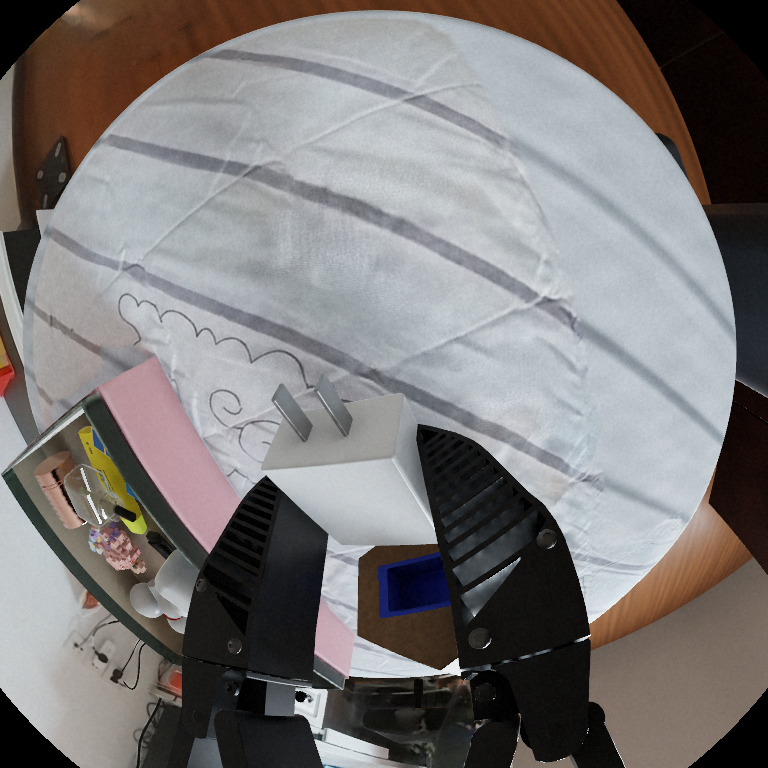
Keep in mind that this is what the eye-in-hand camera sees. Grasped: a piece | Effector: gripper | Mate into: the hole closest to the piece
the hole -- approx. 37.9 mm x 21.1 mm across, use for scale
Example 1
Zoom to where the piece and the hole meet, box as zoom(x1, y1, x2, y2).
zoom(120, 270, 530, 680)
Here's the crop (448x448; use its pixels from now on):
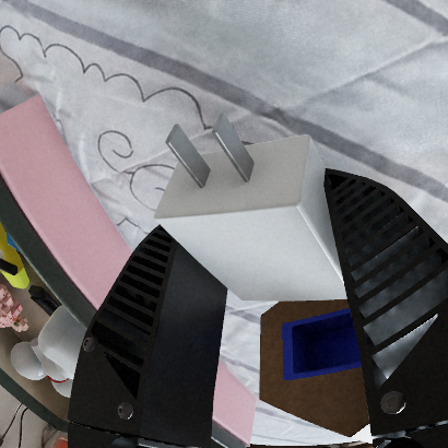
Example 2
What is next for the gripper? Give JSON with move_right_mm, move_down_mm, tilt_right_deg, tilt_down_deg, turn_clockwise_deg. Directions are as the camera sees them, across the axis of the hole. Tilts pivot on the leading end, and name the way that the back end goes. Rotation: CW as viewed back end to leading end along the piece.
{"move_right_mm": -0.3, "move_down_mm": 8.7, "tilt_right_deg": -3, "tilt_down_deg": -4, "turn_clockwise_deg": -12}
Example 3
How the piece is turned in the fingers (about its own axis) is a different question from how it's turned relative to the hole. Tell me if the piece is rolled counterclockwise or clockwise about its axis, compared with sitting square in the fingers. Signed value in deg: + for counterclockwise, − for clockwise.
-10
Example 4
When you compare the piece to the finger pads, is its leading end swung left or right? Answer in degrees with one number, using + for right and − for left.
1
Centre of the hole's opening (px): (339, 340)
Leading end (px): (299, 273)
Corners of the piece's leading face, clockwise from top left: (253, 249), (358, 240), (356, 299), (241, 301)
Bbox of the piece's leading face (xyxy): [241, 240, 358, 301]
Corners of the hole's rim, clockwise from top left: (291, 326), (383, 303), (393, 352), (293, 374)
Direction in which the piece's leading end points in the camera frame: [0.36, 0.73, 0.58]
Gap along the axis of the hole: 38.6 mm
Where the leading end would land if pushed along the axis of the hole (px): (338, 320)
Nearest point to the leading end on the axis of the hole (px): (299, 297)
